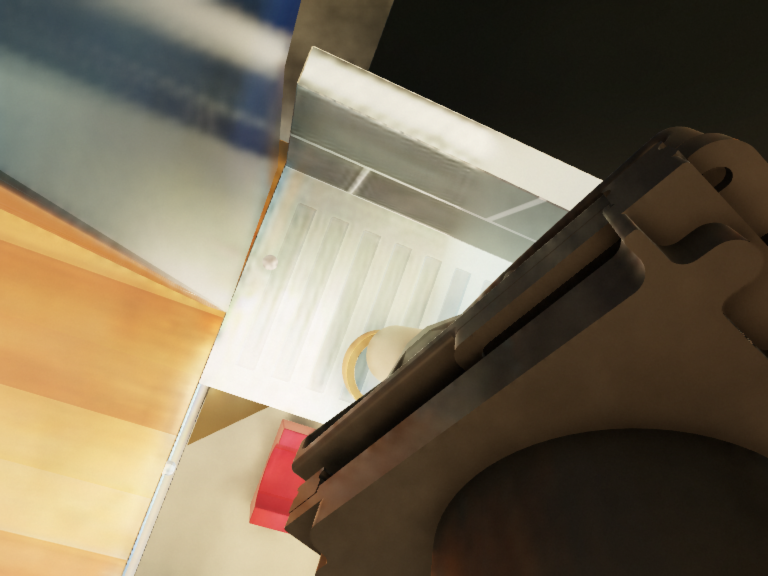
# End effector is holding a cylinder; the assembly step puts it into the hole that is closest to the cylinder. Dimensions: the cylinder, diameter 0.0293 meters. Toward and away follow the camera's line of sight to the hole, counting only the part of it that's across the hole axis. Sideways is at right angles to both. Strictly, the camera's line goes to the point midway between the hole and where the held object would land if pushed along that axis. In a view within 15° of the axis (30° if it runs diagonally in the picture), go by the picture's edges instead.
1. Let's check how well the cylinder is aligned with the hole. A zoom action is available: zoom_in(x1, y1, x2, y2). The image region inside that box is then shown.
zoom_in(310, 290, 460, 440)
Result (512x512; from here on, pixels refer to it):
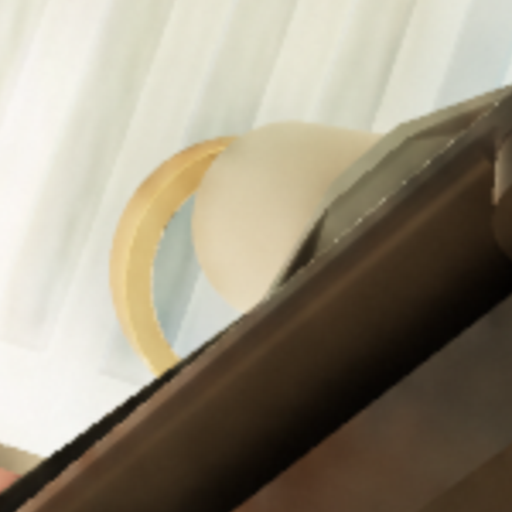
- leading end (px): (289, 221)
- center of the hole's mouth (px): (262, 280)
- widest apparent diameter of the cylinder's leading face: 204 px
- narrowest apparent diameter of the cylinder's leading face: 192 px
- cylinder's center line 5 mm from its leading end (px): (299, 225)
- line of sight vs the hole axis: 16 deg
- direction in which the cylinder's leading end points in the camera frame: [-0.26, 0.03, 0.97]
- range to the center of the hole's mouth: 24.9 cm
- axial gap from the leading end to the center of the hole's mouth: 1.4 mm
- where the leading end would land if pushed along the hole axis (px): (287, 220)
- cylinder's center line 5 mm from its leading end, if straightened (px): (298, 225)
